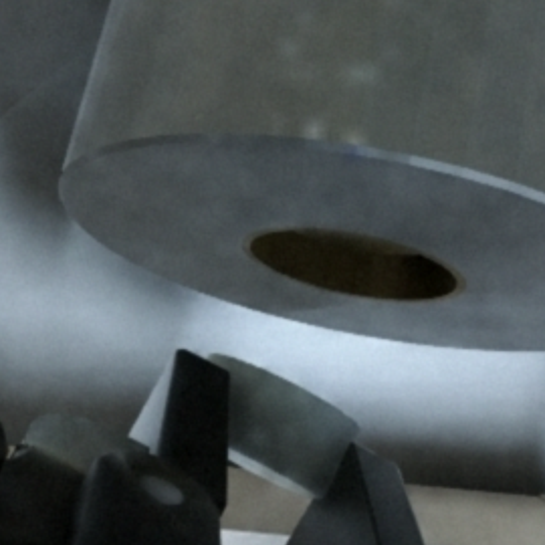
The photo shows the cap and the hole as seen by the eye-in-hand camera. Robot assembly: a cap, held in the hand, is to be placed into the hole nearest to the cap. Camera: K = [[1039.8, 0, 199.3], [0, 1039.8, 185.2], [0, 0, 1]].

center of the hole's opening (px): (351, 267)
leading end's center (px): (283, 392)
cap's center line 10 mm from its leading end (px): (249, 464)
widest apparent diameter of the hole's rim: 210 px
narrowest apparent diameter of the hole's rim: 58 px
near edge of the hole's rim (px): (359, 236)
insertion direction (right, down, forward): [0.22, -0.92, 0.32]
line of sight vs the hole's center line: 74°
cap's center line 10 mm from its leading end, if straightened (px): (268, 470)
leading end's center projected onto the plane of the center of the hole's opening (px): (304, 291)
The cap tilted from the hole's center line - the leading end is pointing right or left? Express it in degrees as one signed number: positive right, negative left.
14
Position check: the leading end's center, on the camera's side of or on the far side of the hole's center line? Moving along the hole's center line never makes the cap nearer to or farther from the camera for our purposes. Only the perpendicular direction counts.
far side
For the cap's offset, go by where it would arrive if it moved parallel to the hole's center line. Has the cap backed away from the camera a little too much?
Yes
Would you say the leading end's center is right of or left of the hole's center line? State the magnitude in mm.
5.3 mm left
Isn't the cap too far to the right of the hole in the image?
No
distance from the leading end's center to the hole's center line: 16.4 mm
